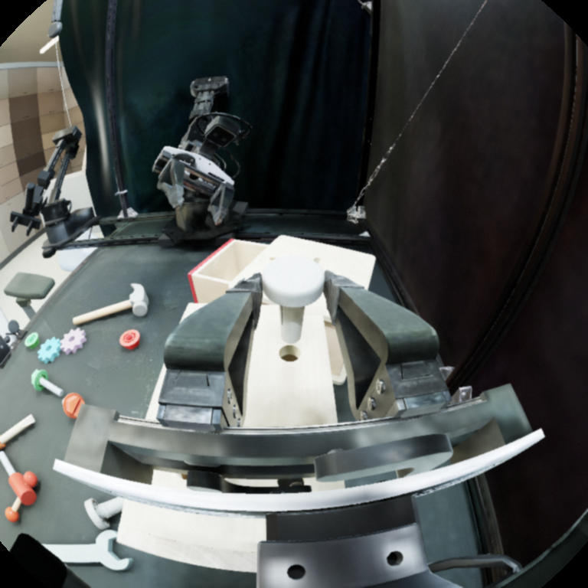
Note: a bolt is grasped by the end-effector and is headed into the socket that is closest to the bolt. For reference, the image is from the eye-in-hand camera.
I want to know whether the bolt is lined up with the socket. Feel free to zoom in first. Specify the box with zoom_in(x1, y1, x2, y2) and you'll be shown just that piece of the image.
zoom_in(240, 240, 390, 390)
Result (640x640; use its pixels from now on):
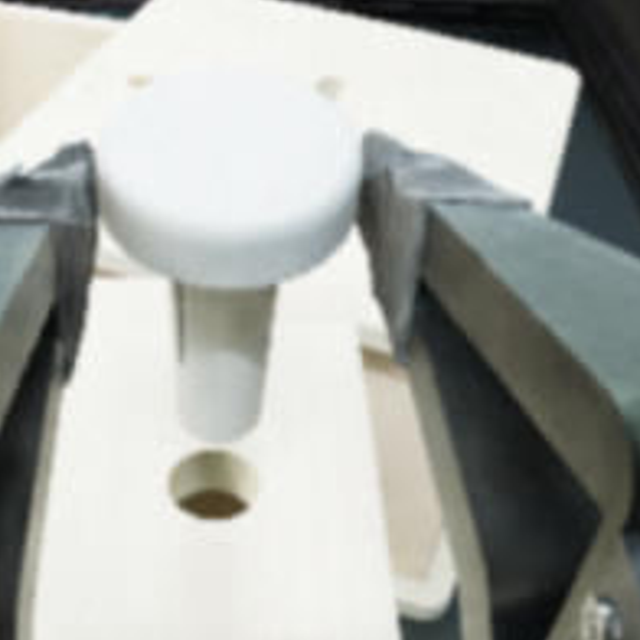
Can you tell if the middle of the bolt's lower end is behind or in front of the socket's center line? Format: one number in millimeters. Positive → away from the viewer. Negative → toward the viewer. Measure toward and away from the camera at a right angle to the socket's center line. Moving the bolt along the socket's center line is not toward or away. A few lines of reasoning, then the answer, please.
Leading end at (218, 410), socket at (214, 484)
Gap along the axis ≈ 23.5 mm
Pushed straight in, it lands at (214, 501)
Its miss has a component of 17.4 px toward the viewer
Scale that way ≈ 4.38 px/mm
Offset = 17.4 / 4.38 = 4.0 mm
=> -4.0
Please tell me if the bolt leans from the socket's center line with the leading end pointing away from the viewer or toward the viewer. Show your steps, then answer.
If it were straight, the bolt would be seen about 43° from end-on
It's seen about 37° from end-on
Its top leans 43 - 37 = 6° toward the viewer, so its leading end points away from the viewer
=> Away
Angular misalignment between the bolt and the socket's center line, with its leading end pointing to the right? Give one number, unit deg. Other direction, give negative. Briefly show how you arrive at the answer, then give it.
Leading end at (218, 410)
50 mm back along its center line: (228, 172)
If it were straight, that would be at (230, 148)
The difference has a component of 0.2 px to the left
At about 7.7 px/mm, that's 0.2 / 7.7 = 0.0 mm
Its top leans asin(0.0 / 50) = 0° that way
=> 0
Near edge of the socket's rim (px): (212, 520)
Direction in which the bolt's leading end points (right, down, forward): [-0.04, 0.72, 0.69]
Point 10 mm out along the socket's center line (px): (215, 447)
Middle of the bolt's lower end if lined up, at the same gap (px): (218, 392)
